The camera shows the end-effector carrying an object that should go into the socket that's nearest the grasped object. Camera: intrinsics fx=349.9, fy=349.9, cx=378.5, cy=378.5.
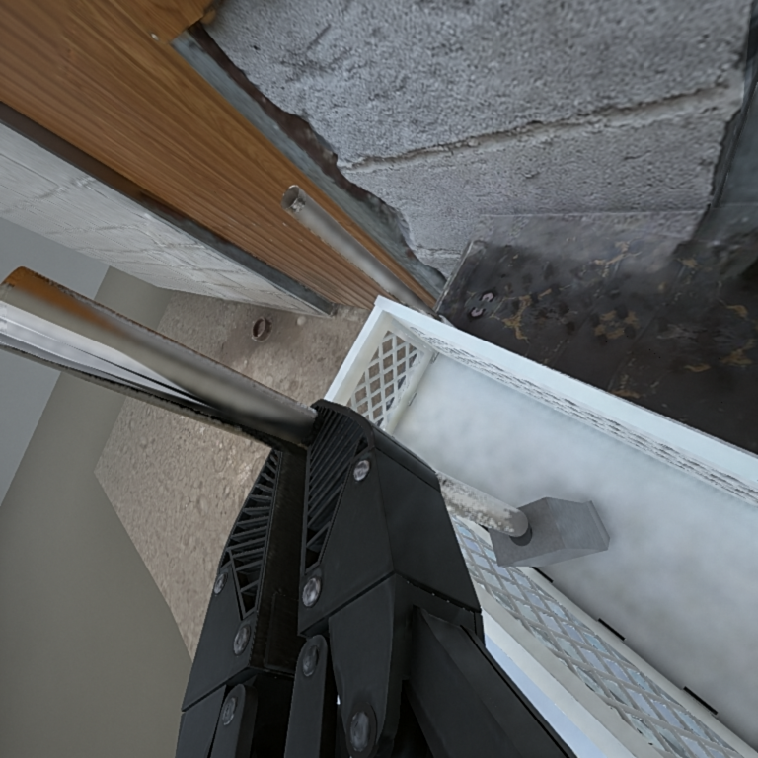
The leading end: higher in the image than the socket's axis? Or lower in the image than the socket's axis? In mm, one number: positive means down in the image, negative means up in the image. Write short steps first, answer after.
Leading end at [514, 522], socket at [519, 531]
Gap along the axis ≈ 10.6 mm
Pushed straight in, it lands at [525, 523]
Its miss has a component of 8.2 px up in the image
Scale that way ≈ 1.75 px/mm
Offset = 8.2 / 1.75 = 4.7 mm
Answer: -4.7
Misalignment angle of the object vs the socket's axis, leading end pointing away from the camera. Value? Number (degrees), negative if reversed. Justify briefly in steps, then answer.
If it were straight, the object would be seen about 34° from end-on
It's seen about 23° from end-on
Its back end leans 34 - 23 = 11° closer to the camera, so its leading end points farther from the camera
Answer: 11
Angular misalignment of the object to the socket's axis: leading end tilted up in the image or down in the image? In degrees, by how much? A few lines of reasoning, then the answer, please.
Leading end at [514, 522]
50 mm back along its center line: [475, 505]
If it were straight, that would be at [457, 516]
The difference has a component of 12.4 px up in the image
At about 2.05 px/mm, that's 12.4 / 2.05 = 6.0 mm
Its back end leans asin(6.0 / 50) = 7° that way, so its leading end points down in the image
Answer: down, 7°
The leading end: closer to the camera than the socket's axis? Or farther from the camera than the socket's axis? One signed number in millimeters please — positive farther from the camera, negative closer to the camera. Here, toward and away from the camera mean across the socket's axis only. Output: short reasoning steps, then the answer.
Leading end at [514, 522], socket at [519, 531]
Gap along the axis ≈ 10.6 mm
Pushed straight in, it lands at [525, 523]
Its miss has a component of 5.8 px closer to the camera
Scale that way ≈ 1.46 px/mm
Offset = 5.8 / 1.46 = 4.0 mm
Answer: -4.0
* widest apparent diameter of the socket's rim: 30 px
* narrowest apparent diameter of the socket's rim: 23 px
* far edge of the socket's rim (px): [508, 530]
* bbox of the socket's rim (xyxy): [508, 516, 532, 546]
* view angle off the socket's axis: 34°
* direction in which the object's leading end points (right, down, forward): [0.65, 0.43, 0.63]
